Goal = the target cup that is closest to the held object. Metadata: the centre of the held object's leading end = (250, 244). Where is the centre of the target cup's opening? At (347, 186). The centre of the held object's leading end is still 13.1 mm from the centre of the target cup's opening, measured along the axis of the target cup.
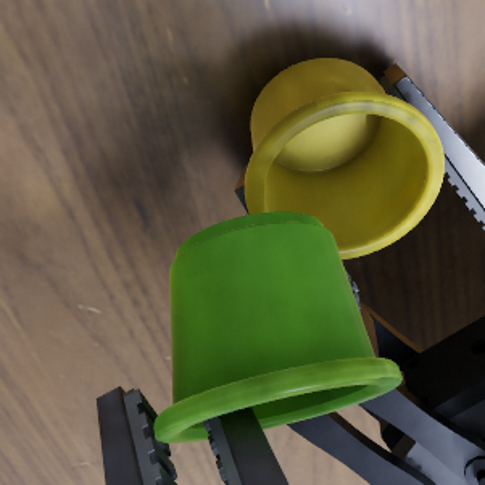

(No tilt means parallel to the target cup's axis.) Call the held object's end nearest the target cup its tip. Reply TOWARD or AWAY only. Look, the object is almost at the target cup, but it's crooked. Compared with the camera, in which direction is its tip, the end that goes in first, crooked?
TOWARD
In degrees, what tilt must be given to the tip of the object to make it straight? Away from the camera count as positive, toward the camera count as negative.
+24°
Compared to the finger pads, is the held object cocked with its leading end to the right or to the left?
right
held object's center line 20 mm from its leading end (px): (267, 335)
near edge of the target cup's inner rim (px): (331, 118)
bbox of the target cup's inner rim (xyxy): [264, 115, 428, 249]
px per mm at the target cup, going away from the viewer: 2.8
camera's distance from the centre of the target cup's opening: 15.3 cm
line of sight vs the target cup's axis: 44 deg
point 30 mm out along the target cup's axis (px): (387, 279)
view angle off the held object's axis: 71 deg
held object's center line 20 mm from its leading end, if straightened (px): (262, 317)
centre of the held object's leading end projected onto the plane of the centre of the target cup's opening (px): (243, 205)
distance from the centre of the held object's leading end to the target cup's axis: 28.1 mm
